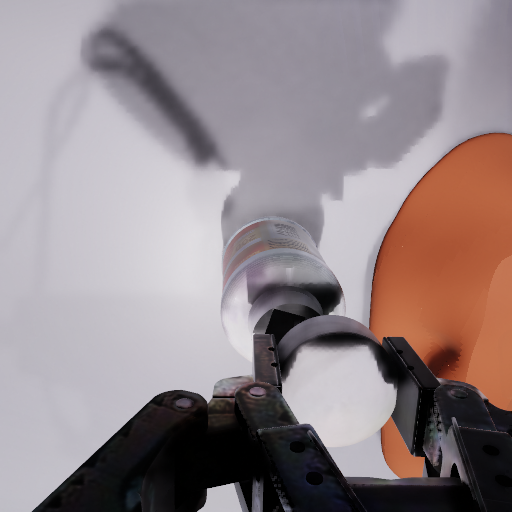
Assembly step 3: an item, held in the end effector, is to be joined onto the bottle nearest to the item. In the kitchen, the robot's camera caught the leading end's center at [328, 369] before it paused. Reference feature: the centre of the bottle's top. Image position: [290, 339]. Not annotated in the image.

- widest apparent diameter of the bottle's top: 77 px
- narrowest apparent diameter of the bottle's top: 68 px
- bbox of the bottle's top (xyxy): [251, 303, 328, 373]
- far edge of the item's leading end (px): [343, 419]
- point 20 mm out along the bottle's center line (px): [297, 365]
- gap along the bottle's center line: 30 mm
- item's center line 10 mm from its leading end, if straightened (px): [334, 386]
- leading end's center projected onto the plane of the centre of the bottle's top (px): [313, 329]
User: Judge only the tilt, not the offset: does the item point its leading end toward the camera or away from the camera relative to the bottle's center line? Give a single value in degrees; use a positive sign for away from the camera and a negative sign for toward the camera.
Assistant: 6
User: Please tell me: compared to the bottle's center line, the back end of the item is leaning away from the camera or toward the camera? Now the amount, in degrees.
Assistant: 6 degrees toward
